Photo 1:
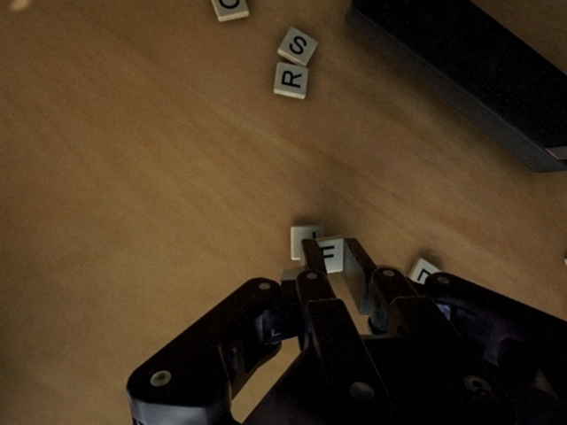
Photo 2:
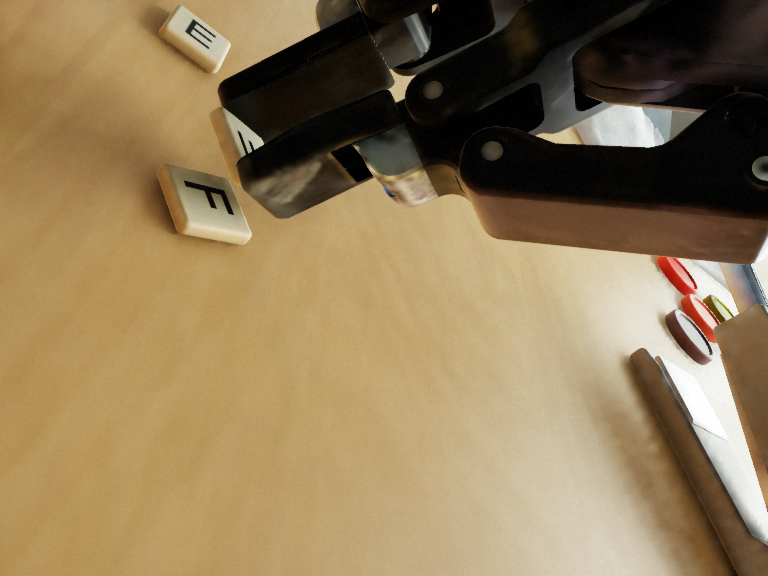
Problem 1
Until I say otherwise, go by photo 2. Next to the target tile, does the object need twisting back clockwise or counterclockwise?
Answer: clockwise
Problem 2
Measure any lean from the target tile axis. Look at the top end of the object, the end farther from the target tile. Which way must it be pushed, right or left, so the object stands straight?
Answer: Left
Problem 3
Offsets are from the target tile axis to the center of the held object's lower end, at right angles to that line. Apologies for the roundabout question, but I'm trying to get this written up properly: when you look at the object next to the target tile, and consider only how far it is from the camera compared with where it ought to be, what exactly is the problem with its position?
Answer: It's too far from the camera
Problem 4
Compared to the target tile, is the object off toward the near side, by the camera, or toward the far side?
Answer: Toward the far side, 10.0 mm.
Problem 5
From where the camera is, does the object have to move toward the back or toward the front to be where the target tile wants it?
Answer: front
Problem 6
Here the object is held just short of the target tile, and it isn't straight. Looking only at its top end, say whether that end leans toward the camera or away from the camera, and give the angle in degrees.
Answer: Away from the camera, 9°
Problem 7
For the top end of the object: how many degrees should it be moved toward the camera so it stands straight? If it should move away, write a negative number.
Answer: +9°
